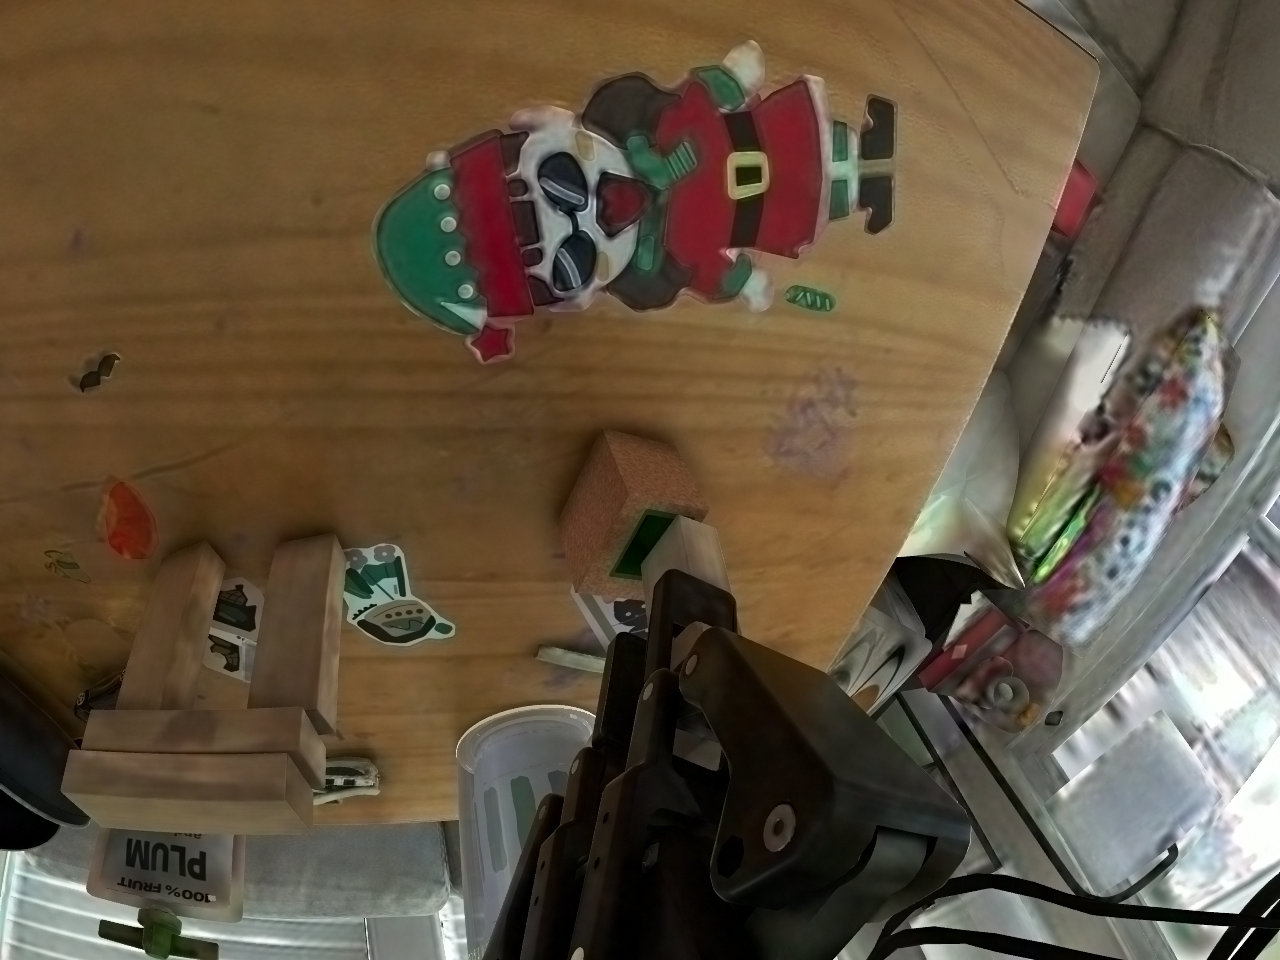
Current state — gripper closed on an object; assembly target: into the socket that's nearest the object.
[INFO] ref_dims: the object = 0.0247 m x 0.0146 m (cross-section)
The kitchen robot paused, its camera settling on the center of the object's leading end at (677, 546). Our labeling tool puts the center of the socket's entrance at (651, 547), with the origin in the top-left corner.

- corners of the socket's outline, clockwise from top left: (647, 514), (689, 522), (655, 577), (614, 572)
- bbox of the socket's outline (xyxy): [614, 514, 689, 577]
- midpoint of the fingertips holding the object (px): (671, 620)
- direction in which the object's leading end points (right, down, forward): [-0.08, -0.60, 0.79]
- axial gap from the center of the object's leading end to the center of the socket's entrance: 4.0 mm
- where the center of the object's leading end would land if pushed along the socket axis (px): (673, 538)
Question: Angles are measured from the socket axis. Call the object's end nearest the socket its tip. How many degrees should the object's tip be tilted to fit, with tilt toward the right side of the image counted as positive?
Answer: -10°
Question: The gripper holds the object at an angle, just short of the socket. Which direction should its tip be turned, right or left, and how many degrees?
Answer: Left, 10 degrees
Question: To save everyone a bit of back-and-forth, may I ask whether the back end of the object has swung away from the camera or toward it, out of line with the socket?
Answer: Toward
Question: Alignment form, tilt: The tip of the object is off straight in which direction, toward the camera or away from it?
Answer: The tip is off straight by 5° away from the camera.
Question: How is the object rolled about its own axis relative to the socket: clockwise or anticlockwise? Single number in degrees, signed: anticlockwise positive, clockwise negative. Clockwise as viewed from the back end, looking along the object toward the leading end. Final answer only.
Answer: -3
